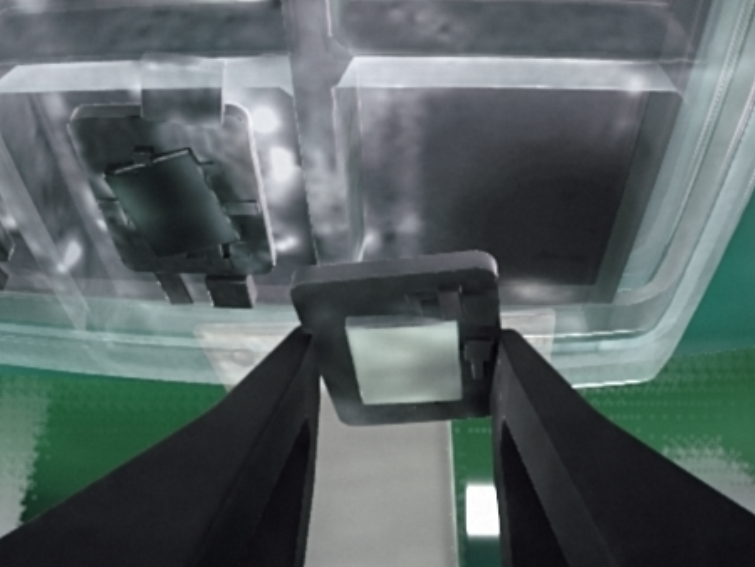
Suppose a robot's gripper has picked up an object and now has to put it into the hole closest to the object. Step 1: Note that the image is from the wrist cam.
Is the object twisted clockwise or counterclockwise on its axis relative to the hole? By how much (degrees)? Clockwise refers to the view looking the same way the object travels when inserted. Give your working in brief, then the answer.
Across its leading end, its midline runs from (318, 348) to (501, 333)
Matched to the hole, that would run from (315, 340) to (501, 342)
So it's rolled about 9° counterclockwise
Answer: 9° counterclockwise
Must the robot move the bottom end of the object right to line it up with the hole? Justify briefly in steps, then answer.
Leading end at (408, 342), hole at (497, 252)
Gap along the axis ≈ 10.3 mm
Pushed straight in, it lands at (408, 289)
Its miss has a component of 91.3 px left
Scale that way ≈ 6.27 px/mm
Offset = 91.3 / 6.27 = 14.6 mm
Answer: yes
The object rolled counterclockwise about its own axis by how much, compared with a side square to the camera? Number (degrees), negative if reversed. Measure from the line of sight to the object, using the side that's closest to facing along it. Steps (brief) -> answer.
Across its leading end, its midline runs from (318, 348) to (501, 333)
Square to the camera, that would run from (315, 340) to (501, 342)
So it's rolled about 8° counterclockwise
Answer: +8
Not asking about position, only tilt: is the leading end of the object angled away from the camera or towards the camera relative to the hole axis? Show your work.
If it were straight, the object would be seen about 58° from end-on
It's seen about 52° from end-on
Its rear end leans 58 - 52 = 6° towards the camera, so its leading end points away from the camera
Answer: away
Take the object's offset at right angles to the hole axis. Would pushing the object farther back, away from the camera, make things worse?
Yes
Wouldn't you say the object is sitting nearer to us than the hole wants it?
No
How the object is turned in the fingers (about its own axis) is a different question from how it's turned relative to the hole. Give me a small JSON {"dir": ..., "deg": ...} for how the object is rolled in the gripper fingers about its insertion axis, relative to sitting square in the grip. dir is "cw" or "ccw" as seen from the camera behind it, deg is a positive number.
{"dir": "ccw", "deg": 9}
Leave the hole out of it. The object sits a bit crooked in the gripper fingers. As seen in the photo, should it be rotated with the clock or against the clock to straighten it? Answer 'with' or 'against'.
with
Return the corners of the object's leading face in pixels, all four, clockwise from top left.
(287, 266), (494, 247), (506, 400), (342, 412)
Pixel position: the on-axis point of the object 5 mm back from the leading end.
(408, 368)
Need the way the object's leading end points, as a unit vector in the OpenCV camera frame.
[0.00, -0.62, 0.79]
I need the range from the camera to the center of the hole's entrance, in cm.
11.4 cm
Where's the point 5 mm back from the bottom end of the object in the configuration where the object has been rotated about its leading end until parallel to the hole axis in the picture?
(408, 369)
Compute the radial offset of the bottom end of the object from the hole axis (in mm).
16.9
